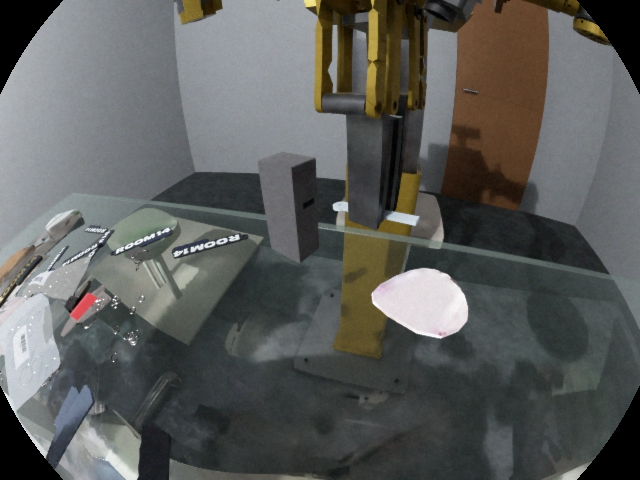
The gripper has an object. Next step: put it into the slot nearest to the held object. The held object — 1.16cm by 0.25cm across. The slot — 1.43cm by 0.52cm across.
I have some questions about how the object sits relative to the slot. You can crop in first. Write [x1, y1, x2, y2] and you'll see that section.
[270, 140, 370, 240]
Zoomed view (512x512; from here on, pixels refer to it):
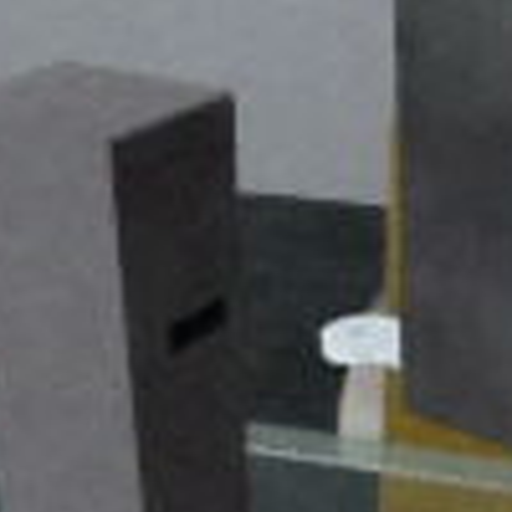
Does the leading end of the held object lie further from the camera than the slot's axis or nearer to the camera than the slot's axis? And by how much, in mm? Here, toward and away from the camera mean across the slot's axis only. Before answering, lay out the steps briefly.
Leading end at [329, 333], slot at [198, 324]
Gap along the axis ≈ 26.2 mm
Pushed straight in, it lands at [197, 290]
Its miss has a component of 12.4 px nearer to the camera
Scale that way ≈ 3.67 px/mm
Offset = 12.4 / 3.67 = 3.4 mm
Answer: nearer, 3.4 mm
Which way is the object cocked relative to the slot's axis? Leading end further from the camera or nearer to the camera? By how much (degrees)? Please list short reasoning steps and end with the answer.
Leading end at [329, 333]
10 mm back along its center line: [384, 343]
If it were straight, that would be at [385, 352]
The difference has a component of 2.6 px nearer to the camera
At about 3.22 px/mm, that's 2.6 / 3.22 = 0.8 mm
Its tail end leans asin(0.8 / 10) = 5° that way, so its leading end points further from the camera
Answer: further, 5 deg
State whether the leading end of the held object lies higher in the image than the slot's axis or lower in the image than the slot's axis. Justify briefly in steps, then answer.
Leading end at [329, 333], slot at [198, 324]
Gap along the axis ≈ 26.2 mm
Pushed straight in, it lands at [197, 290]
Its miss has a component of 32.6 px toward the top of the picture
Scale that way ≈ 6.11 px/mm
Offset = 32.6 / 6.11 = 5.3 mm
Answer: higher
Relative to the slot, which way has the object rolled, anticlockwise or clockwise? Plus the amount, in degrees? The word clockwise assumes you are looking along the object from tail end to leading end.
Can't tell exactly from this view: somewhere between 6 deg clockwise and 23 deg anticlockwise. I'd look again from closer, or from another side.
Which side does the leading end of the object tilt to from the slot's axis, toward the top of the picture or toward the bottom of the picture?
down
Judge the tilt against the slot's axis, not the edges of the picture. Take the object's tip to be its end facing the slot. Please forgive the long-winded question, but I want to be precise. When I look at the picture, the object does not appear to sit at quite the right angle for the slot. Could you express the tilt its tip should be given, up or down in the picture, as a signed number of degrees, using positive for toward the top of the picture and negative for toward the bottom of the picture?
+7°
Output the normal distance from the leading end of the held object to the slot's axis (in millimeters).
6.3 mm
